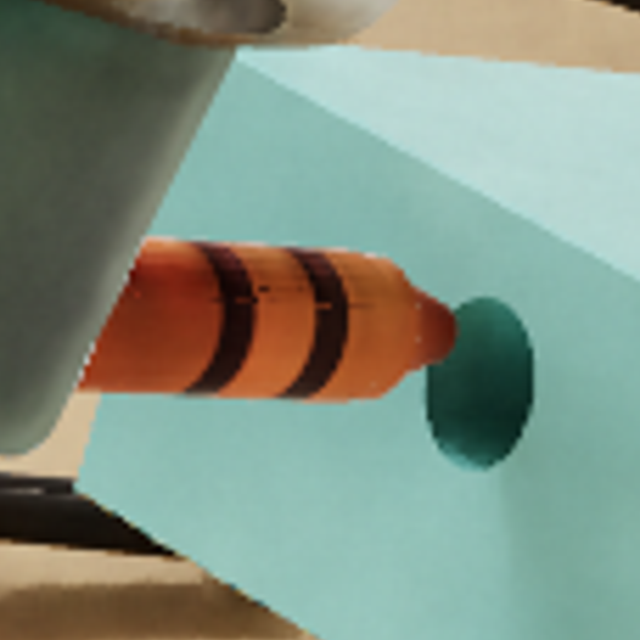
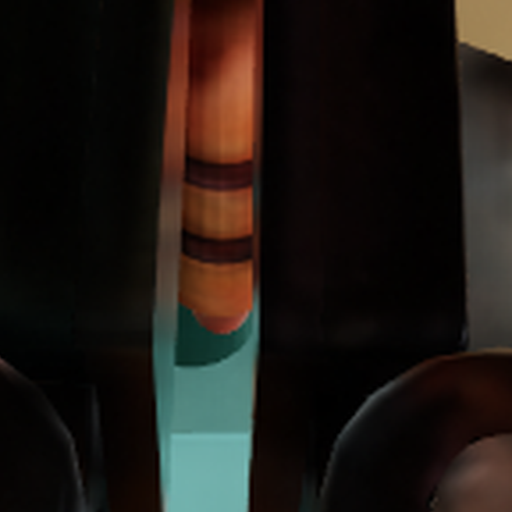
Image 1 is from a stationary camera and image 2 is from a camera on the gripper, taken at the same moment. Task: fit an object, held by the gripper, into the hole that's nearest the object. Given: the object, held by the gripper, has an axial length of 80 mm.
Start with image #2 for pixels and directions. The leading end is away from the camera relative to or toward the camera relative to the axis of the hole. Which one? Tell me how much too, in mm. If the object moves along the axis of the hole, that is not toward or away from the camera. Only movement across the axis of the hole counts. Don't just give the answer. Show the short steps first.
Image #2: leading end at (220, 315), hole at (186, 305)
Image #1: leading end at (440, 331), hole at (479, 384)
Let g be the gap along the axis, d the offset away from image #2's camera, and s the offset to the right in image #2
s ≈ 2.1 mm
In image #2 it looks -0.3 mm out along the axis: 0.6 g + 0.8 d - 0.01 s = -0.3
In image #1 it looks -2.6 mm across the axis (down is positive): 0.9 d - 0.43 s = -2.6
Solving: g = 2.0 mm, d = -1.9 mm
Answer: Toward, 1.9 mm

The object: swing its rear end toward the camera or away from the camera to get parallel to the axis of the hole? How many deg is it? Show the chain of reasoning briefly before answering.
If it were straight, the object would be seen about 36° from end-on
It's seen about 36° from end-on
Its rear end leans 36 - 36 = 0°
Answer: 0 degrees

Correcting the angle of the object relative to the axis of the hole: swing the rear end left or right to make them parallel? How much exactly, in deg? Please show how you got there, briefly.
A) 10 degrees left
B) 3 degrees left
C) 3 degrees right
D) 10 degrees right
Leading end at (220, 315)
20 mm back along its center line: (223, 95)
If it were straight, that would be at (246, 94)
The difference has a component of 22.4 px left
At about 18.58 px/mm, that's 22.4 / 18.58 = 1.2 mm
Its rear end leans asin(1.2 / 20) = 3° that way, so its leading end points right
Answer: C

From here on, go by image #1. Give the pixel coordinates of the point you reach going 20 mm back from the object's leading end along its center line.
(157, 316)

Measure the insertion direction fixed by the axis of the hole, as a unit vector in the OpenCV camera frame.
[0.74, 0.09, 0.67]

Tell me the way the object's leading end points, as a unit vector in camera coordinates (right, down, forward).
[0.70, 0.07, 0.71]

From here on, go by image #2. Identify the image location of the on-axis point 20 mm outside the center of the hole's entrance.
(206, 89)

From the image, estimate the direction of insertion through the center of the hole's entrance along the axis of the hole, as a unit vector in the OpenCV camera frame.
[-0.04, 0.70, 0.72]

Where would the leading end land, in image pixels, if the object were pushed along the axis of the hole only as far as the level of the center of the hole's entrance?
(218, 334)

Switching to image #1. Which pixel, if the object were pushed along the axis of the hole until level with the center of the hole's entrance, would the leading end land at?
(469, 334)
